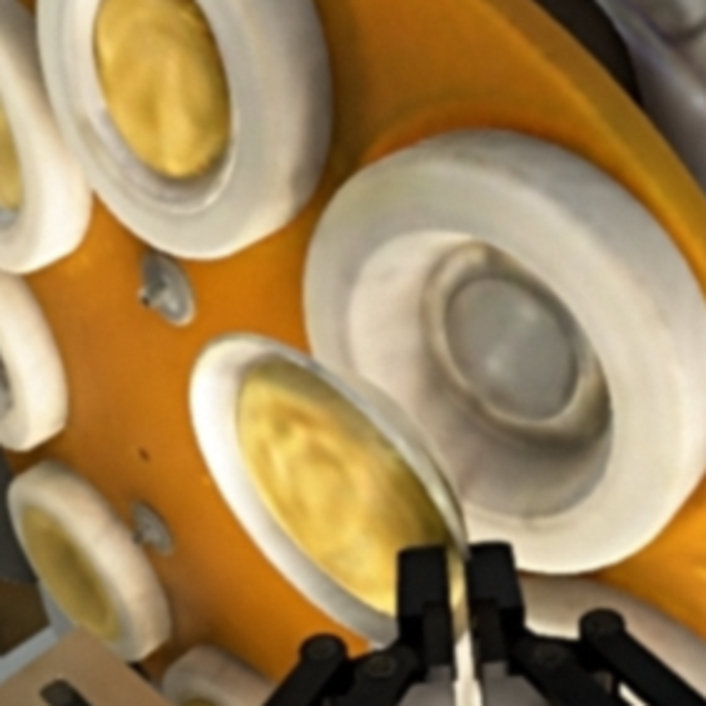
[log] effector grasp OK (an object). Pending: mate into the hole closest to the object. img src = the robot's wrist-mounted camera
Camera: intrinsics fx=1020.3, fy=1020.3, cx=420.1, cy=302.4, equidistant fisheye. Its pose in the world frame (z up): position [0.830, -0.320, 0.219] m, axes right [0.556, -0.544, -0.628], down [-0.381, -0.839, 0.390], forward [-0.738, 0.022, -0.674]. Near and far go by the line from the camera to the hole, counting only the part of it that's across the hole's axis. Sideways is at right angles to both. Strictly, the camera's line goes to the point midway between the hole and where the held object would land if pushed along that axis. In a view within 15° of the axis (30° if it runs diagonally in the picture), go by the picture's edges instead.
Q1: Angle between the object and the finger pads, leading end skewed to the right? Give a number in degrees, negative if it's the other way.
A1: +42.6
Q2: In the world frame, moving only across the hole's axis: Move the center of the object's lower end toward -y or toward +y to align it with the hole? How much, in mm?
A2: +y, 1 mm
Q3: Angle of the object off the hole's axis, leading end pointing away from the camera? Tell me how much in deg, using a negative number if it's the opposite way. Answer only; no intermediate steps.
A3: -5.4
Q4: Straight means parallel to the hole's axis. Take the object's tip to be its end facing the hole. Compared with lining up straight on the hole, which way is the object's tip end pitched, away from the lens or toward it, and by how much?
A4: Toward the lens, 5.4°
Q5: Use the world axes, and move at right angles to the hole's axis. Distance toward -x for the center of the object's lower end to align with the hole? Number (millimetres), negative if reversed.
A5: 0
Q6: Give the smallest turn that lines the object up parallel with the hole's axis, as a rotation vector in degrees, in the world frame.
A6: [-4, 5, 0]
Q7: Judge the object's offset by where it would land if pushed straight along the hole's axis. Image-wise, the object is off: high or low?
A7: Low
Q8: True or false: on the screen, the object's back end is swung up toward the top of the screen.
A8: False
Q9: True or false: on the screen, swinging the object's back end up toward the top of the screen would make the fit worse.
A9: False
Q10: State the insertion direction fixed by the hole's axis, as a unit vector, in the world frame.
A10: [0.00, 0.00, -1.00]
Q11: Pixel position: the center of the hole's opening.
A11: (473, 383)
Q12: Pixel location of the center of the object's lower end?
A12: (371, 464)
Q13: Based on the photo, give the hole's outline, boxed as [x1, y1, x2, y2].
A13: [354, 232, 611, 519]
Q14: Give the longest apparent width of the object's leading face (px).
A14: 249 px
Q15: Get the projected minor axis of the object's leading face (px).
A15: 123 px
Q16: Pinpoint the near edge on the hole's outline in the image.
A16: (570, 309)
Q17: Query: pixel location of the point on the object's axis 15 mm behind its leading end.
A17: (318, 508)
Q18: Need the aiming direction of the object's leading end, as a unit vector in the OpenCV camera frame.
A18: [0.64, -0.47, 0.61]
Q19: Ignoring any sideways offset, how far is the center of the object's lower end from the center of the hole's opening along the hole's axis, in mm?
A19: 35 mm
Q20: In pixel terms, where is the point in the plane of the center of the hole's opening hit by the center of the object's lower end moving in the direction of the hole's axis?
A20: (474, 387)
